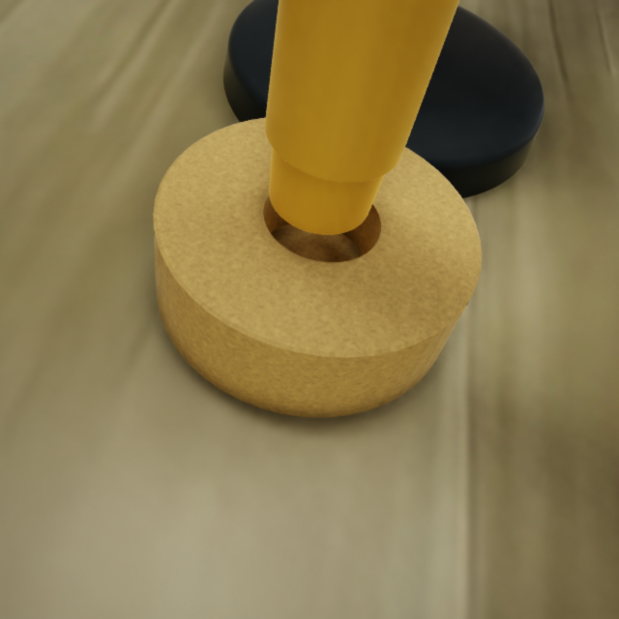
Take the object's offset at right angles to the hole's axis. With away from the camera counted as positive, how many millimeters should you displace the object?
-1.5 mm
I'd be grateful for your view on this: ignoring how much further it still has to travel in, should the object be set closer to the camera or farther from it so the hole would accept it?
closer
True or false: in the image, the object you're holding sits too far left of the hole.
True
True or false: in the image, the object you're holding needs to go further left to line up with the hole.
False
